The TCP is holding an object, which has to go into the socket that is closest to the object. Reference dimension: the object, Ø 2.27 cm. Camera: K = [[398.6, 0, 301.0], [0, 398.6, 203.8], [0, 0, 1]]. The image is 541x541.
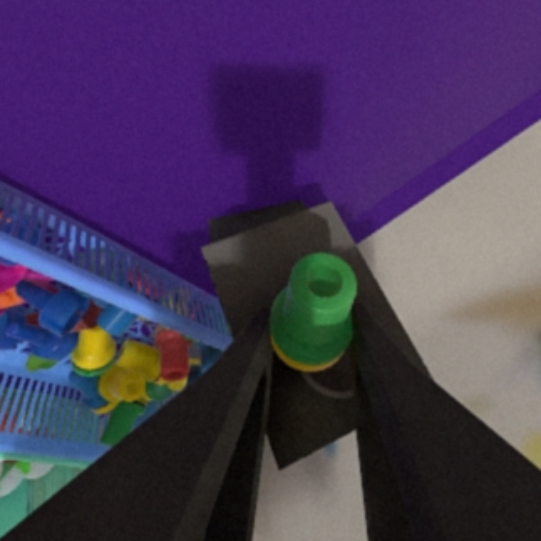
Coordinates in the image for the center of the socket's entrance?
(339, 348)

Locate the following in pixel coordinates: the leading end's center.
(309, 331)

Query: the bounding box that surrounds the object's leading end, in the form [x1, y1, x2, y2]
[269, 294, 347, 372]

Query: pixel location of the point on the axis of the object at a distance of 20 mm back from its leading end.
(317, 301)

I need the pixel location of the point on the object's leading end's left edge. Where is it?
(269, 330)

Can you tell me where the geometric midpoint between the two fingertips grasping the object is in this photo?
(310, 323)

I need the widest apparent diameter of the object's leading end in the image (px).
80

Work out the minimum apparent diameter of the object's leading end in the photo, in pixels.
76

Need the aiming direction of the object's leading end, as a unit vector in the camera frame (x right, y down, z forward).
[-0.09, 0.61, 0.78]

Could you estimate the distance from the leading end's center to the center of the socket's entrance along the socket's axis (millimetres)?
6.7

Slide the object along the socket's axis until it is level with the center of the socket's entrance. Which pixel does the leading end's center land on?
(307, 337)

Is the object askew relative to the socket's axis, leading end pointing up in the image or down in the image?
down

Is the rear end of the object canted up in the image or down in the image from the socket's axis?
up

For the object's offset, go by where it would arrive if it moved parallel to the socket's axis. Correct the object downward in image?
Yes

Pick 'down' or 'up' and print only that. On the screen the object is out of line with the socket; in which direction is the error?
up

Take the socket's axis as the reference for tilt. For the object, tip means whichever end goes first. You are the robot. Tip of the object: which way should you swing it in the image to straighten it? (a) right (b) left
a

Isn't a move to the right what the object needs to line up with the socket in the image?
Yes

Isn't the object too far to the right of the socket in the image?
No
